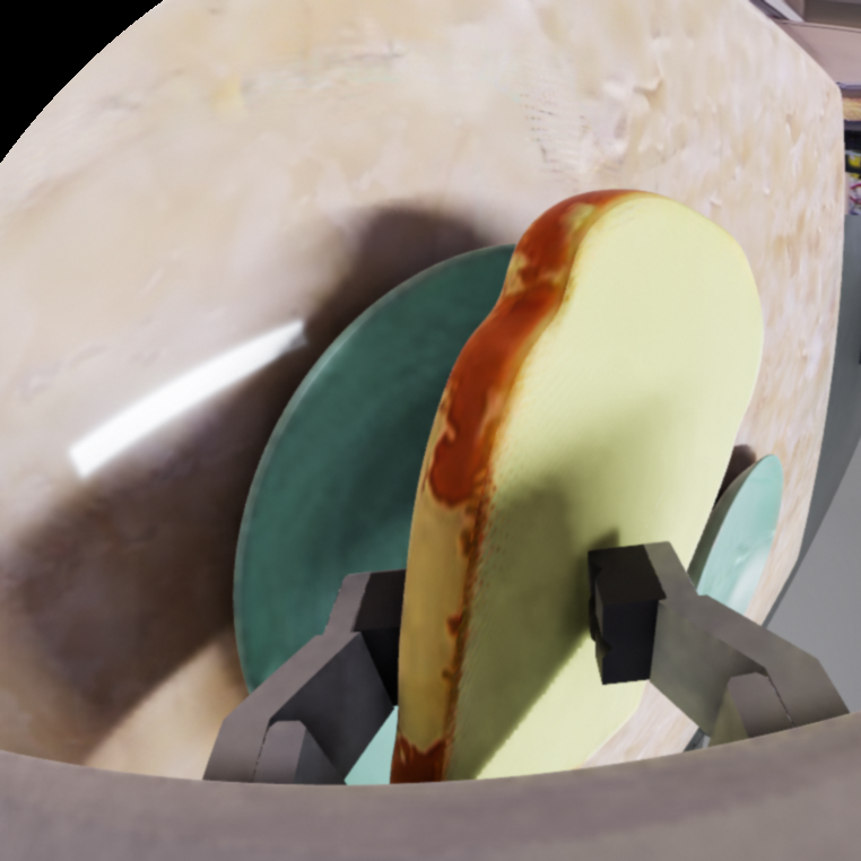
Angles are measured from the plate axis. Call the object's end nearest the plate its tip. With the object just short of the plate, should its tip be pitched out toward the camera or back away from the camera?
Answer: Back away from the camera

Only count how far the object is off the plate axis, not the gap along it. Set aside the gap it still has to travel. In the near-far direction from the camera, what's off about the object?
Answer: It's too near the camera.

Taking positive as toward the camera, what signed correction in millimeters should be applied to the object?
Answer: -24.7 mm

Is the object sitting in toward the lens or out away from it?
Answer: in

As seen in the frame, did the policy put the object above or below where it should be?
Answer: Above
